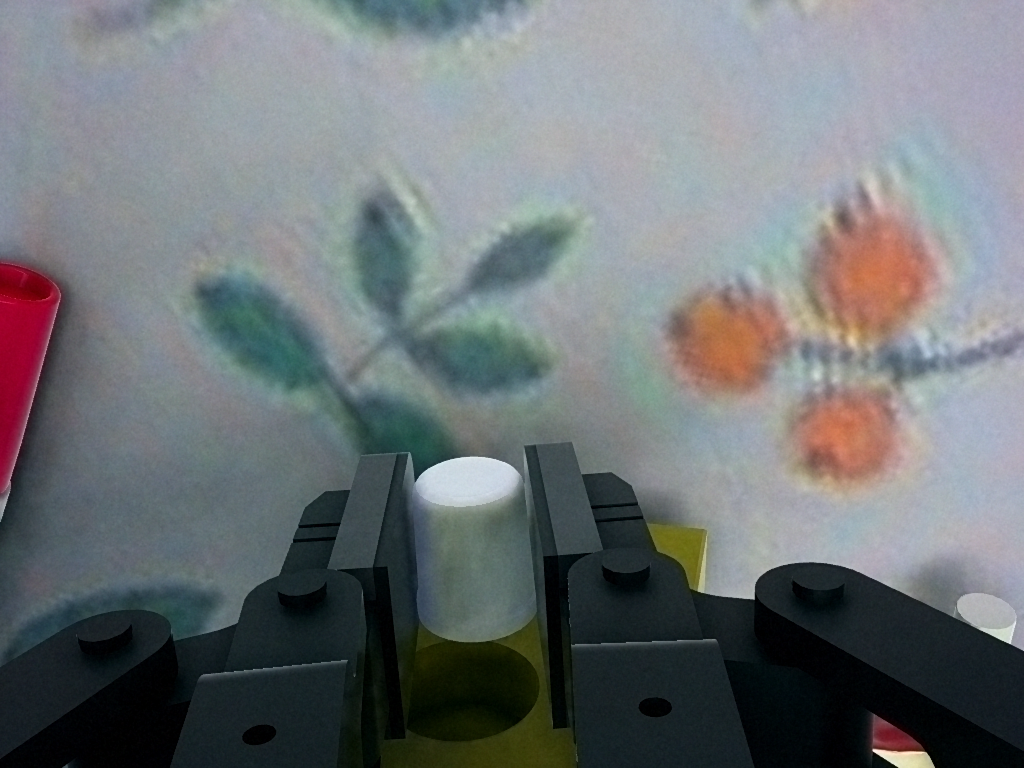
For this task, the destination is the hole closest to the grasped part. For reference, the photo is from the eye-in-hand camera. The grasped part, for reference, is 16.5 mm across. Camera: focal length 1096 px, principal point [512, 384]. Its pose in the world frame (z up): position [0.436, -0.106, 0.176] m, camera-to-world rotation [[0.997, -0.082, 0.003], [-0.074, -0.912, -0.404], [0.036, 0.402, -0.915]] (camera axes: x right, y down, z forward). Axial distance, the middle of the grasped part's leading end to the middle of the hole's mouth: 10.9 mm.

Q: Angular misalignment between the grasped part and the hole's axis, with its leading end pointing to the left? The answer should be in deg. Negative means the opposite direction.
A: -2
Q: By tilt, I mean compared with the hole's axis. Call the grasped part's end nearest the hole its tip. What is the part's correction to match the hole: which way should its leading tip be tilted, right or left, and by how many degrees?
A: Left, 2 degrees
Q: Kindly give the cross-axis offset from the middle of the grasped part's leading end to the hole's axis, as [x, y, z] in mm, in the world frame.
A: [-2.7, 0.1, 3.3]
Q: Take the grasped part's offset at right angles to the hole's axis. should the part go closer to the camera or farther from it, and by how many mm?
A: closer to the camera, 3.2 mm
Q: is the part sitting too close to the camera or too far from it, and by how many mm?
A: too far from the camera, 3.2 mm
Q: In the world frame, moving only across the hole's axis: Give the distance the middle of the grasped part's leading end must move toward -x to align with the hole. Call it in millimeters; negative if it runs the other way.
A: +2.7
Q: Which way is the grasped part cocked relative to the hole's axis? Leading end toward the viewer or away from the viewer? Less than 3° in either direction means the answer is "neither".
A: neither
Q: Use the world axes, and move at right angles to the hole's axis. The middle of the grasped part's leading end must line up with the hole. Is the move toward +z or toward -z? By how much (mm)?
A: 3.3 mm +z
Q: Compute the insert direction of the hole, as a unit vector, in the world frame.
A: [-0.05, -1.00, 0.00]
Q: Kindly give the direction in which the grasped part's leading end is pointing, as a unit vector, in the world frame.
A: [-0.01, -1.00, 0.01]
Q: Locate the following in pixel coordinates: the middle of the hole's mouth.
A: [462, 687]
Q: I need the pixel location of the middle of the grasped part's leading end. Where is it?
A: [478, 606]
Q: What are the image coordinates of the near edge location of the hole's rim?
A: [464, 741]
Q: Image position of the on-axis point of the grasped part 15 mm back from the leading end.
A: [470, 510]
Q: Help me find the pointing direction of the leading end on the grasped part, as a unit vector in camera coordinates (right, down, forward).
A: [0.06, 0.92, 0.39]
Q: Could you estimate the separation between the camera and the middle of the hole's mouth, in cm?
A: 15.7 cm
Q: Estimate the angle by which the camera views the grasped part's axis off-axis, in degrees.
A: 56
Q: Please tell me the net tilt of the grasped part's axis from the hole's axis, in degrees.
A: 2
